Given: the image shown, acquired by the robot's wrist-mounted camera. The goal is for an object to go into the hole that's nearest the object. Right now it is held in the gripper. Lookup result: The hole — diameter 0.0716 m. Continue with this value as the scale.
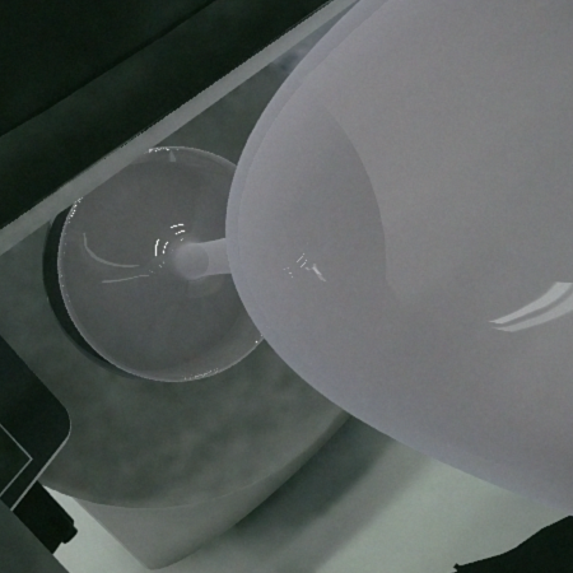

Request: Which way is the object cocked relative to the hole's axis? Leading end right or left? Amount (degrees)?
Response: Left, 4 degrees
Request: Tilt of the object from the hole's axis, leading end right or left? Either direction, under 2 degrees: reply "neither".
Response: Left
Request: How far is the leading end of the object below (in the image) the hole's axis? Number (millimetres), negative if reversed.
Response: -0.2
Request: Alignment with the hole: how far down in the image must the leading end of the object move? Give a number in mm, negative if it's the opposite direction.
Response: +0.2
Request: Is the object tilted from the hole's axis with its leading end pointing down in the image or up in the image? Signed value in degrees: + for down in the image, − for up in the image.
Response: +1
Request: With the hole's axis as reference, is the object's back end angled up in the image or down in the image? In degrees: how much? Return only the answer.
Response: Up, 1 degree
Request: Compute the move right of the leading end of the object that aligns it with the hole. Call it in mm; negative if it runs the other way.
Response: -3.5
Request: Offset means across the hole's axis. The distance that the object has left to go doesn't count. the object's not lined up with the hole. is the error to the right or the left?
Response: to the right
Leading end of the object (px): (177, 263)
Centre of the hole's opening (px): (163, 264)
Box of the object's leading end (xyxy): [58, 148, 285, 380]
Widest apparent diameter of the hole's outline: 235 px
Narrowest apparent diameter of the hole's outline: 233 px
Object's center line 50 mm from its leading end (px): (223, 256)
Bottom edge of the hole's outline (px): (163, 382)
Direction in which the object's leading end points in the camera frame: [-0.32, 0.05, 0.95]
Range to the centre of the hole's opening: 24.0 cm
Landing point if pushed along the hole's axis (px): (175, 263)
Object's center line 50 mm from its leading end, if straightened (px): (209, 259)
